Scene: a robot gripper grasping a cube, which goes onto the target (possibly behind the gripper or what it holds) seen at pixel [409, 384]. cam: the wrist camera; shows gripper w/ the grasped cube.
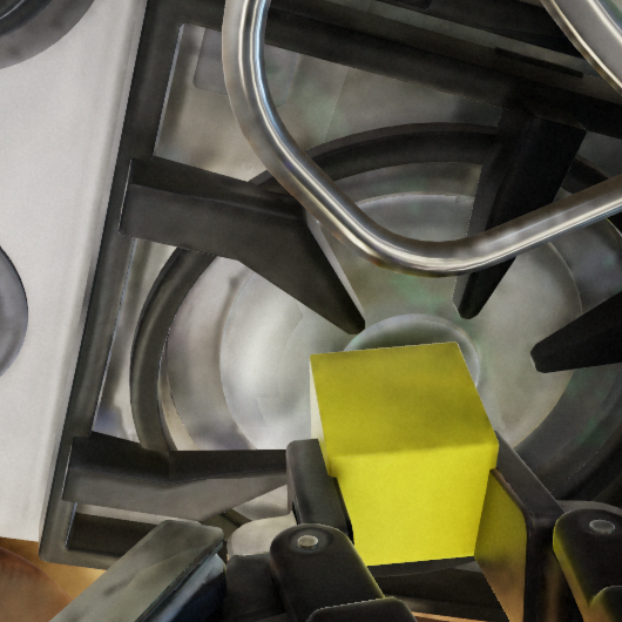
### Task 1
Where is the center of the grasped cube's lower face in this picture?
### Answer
(381, 402)

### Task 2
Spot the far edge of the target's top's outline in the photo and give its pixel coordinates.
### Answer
(424, 434)

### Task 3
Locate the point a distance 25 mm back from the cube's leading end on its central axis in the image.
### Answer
(406, 493)

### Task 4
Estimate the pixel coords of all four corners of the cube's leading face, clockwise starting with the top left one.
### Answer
(308, 352), (457, 339), (447, 448), (311, 460)

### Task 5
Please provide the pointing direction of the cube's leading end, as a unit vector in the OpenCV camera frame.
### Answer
[-0.07, -0.59, 0.80]

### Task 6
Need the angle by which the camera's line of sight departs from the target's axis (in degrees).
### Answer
40 degrees

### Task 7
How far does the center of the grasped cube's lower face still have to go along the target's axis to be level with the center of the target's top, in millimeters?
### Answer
5.4 mm

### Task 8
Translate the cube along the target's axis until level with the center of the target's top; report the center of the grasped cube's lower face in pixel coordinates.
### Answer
(376, 386)

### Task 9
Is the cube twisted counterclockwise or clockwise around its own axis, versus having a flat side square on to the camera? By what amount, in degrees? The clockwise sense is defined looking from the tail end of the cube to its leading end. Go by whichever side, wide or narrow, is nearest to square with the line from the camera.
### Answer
Clockwise, 13 degrees

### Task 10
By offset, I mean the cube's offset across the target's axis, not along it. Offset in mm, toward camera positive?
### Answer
2.1 mm

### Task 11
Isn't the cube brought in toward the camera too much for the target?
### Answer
Yes

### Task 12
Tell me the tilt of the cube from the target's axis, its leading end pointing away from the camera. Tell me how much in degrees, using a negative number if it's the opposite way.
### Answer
-2

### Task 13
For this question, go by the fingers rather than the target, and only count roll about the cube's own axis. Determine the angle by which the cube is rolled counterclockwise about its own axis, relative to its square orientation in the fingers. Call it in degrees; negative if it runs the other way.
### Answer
3

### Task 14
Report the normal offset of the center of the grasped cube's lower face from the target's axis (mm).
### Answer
7.0 mm
